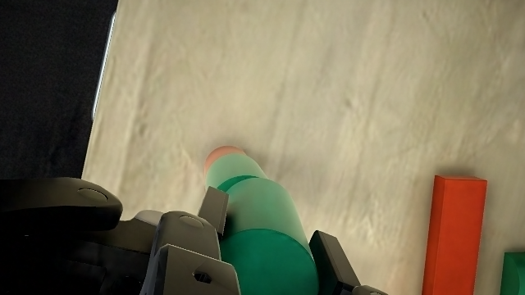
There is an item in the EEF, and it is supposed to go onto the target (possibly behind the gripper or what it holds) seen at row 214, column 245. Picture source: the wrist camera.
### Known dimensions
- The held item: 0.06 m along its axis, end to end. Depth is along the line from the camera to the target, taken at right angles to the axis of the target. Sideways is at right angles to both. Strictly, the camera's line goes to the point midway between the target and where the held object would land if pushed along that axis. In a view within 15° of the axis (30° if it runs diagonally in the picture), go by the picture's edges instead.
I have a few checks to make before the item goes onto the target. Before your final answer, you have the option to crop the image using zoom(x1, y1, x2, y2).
zoom(190, 95, 390, 295)
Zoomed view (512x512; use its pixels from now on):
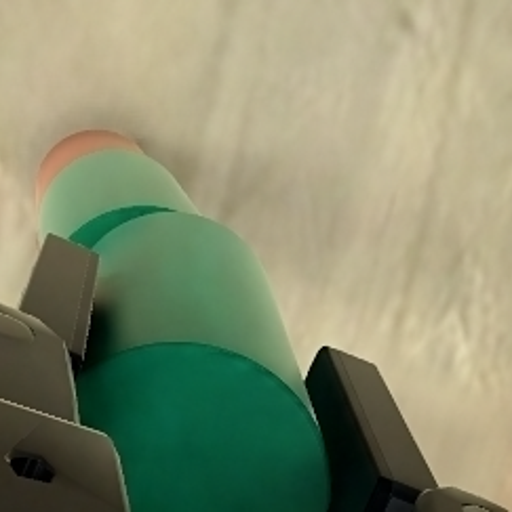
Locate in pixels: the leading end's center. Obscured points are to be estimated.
(171, 310)
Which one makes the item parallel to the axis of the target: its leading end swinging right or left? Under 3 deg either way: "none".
Left
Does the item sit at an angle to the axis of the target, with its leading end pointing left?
No
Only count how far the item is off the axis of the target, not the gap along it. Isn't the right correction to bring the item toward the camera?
Yes
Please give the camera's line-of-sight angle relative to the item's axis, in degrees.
17
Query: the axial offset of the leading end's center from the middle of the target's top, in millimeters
1.8
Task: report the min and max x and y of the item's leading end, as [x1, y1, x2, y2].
[69, 210, 272, 407]
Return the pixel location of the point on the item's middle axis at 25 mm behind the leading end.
(172, 368)
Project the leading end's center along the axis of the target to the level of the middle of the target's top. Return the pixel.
(169, 306)
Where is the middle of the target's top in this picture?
(142, 305)
